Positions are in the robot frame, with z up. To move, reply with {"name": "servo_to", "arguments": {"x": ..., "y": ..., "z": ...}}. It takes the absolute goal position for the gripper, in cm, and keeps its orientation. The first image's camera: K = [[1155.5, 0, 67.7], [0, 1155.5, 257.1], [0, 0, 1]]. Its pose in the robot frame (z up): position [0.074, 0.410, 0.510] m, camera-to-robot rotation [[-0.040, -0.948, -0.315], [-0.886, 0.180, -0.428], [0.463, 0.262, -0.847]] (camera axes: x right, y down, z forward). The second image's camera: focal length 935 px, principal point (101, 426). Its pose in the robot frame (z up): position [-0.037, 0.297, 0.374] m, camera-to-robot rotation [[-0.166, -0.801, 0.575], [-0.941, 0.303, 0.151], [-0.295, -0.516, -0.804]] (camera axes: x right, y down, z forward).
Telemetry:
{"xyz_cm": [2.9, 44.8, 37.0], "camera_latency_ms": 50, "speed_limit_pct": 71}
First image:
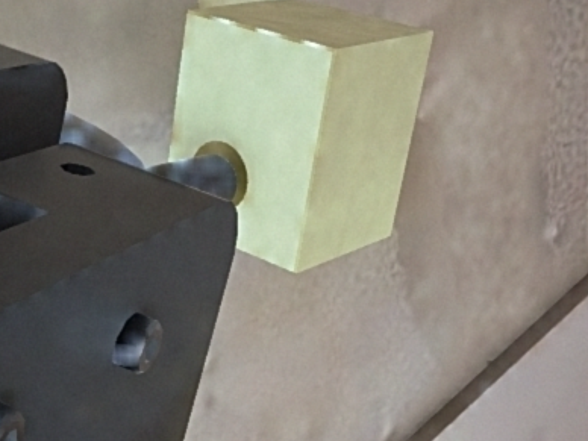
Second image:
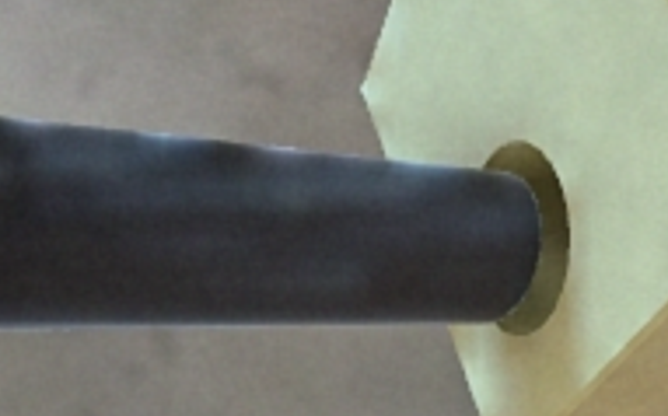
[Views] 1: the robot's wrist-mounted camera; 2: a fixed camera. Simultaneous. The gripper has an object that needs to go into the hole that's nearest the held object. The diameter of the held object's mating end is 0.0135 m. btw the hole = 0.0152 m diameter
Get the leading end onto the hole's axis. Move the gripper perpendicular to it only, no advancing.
{"name": "servo_to", "arguments": {"x": 3.0, "y": 44.8, "z": 37.0}}

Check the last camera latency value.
50 ms
